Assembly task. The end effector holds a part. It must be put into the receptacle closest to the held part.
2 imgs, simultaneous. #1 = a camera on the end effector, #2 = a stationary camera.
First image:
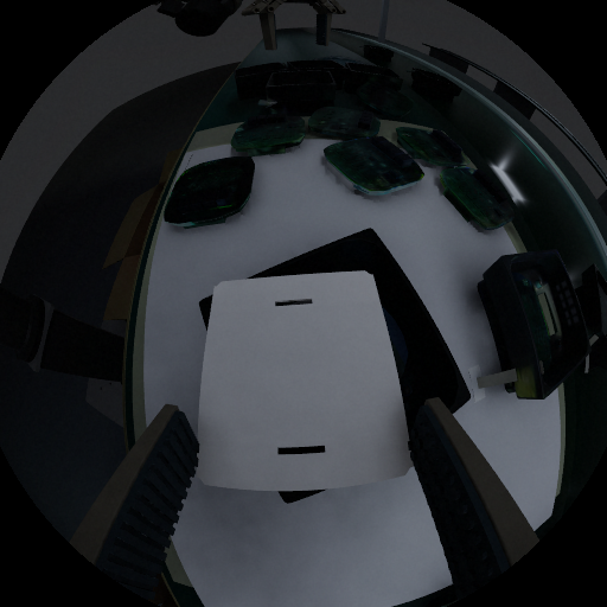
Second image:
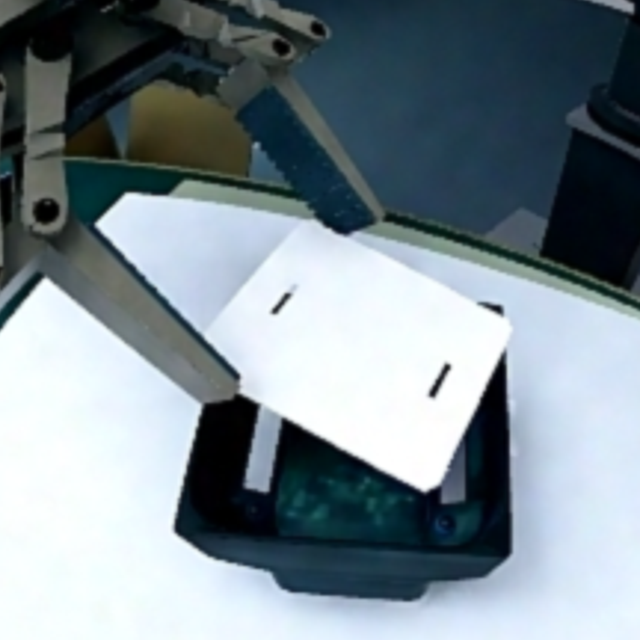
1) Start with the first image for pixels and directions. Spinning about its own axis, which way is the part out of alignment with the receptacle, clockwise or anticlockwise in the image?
It's out clockwise.
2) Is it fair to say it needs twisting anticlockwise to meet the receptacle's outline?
Yes
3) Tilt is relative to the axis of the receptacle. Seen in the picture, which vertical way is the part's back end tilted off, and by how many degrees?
Up, 13°
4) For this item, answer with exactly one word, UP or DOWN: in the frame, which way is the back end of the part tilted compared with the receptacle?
UP
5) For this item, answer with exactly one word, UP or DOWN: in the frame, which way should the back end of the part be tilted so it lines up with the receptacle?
DOWN
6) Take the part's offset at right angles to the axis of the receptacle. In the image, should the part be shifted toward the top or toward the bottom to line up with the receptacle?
Toward the top
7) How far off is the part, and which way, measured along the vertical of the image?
6 mm toward the bottom
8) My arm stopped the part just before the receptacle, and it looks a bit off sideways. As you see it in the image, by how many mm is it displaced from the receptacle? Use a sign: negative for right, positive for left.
+15 mm
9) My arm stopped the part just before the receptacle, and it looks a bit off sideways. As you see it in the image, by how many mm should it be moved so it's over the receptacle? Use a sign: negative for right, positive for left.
-15 mm
